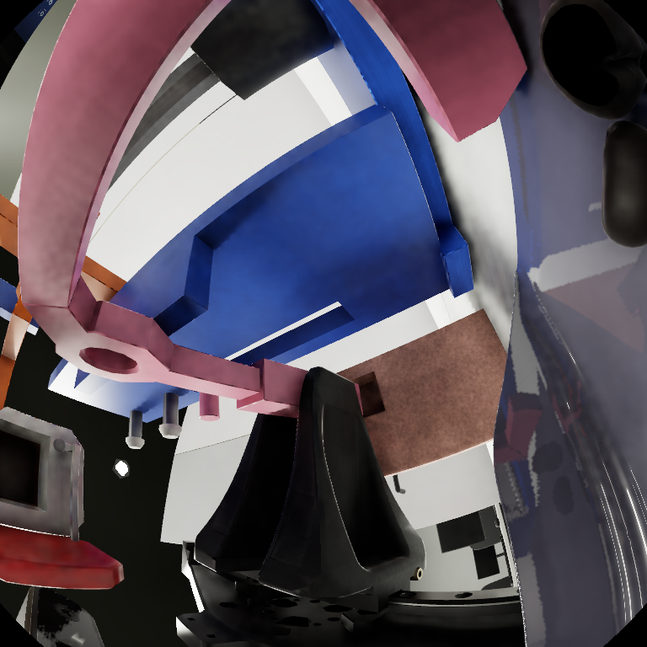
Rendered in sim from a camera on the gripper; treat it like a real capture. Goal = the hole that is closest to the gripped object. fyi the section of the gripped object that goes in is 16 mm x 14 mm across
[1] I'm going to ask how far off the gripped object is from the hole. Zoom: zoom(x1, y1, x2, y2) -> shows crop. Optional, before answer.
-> zoom(240, 320, 440, 520)
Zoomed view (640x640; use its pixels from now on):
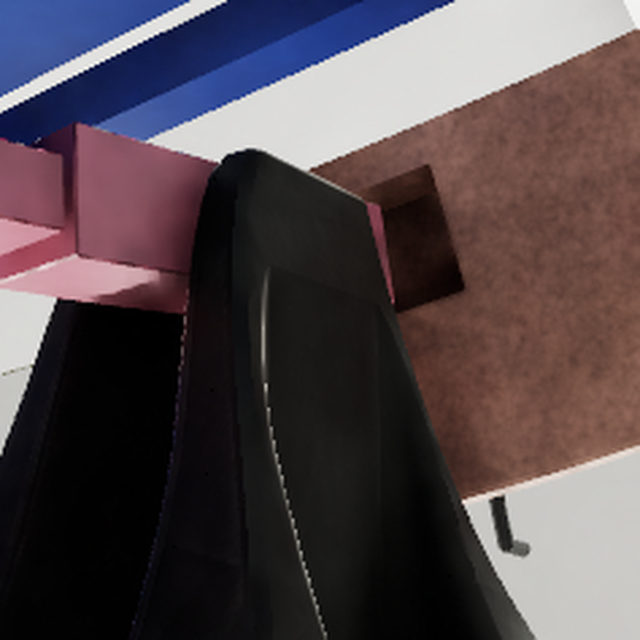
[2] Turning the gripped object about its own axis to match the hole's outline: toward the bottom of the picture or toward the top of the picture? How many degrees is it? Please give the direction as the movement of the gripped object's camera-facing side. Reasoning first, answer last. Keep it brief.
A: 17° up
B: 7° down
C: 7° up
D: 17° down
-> Across its leading end, its midline runs from [335, 220] to [348, 316]
Matched to the hole, that would run from [331, 222] to [353, 314]
So it's rolled about 7° toward the bottom of the picture
Final answer: C
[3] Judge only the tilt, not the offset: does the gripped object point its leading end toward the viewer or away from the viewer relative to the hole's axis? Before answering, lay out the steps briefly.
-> Leading end at [341, 267]
50 mm back along its center line: [44, 210]
If it were straight, that would be at [126, 166]
The difference has a component of 62.3 px away from the viewer
At about 7.35 px/mm, that's 62.3 / 7.35 = 8.5 mm
Its back end leans asin(8.5 / 50) = 10° that way, so its leading end points toward the viewer
Final answer: Toward
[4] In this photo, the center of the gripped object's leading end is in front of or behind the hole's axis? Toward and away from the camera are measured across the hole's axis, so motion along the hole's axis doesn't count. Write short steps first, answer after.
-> Leading end at [341, 267], hole at [378, 250]
Gap along the axis ≈ 4.8 mm
Pushed straight in, it lands at [355, 273]
Its miss has a component of 10.0 px away from the viewer
Scale that way ≈ 6.23 px/mm
Offset = 10.0 / 6.23 = 1.6 mm
Final answer: Behind
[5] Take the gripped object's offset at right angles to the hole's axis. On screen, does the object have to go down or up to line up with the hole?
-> Up
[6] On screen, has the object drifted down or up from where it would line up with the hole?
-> Down
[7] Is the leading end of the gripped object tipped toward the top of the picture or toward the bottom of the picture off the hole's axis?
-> Up
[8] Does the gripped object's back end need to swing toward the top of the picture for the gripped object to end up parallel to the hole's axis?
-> Yes
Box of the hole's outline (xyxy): [298, 162, 465, 337]
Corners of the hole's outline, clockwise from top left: [298, 214], [429, 162], [465, 289], [326, 337]
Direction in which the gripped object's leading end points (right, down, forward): [0.67, 0.30, 0.68]
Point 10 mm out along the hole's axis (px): [350, 235]
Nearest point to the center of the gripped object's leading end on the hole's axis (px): [365, 243]
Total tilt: 14°
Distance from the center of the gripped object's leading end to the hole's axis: 4.7 mm
